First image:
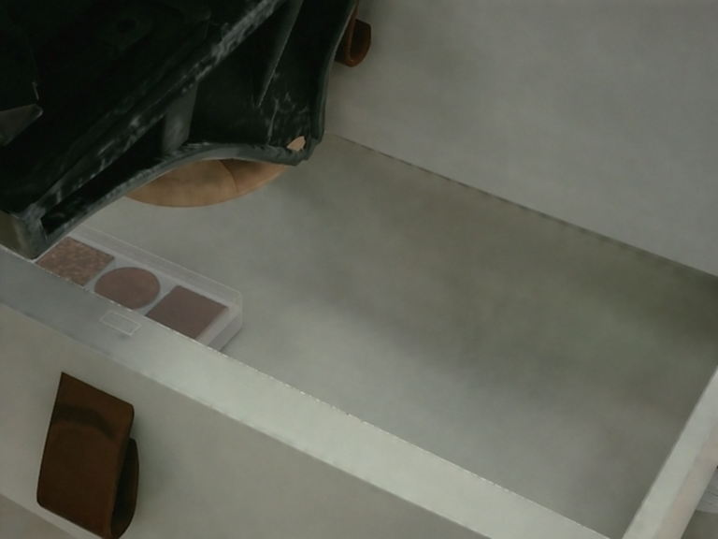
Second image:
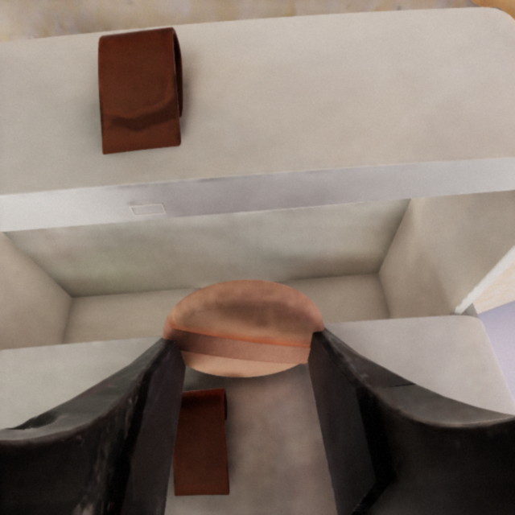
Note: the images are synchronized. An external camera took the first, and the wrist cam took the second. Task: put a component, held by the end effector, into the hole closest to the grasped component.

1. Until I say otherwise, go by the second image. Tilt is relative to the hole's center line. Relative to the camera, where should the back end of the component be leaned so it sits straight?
Away from the camera

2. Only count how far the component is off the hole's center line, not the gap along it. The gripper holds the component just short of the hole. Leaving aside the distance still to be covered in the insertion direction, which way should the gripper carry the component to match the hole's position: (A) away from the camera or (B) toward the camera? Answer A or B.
B

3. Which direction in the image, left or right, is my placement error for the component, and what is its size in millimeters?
Right, 22.0 mm

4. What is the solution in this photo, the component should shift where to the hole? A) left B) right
A
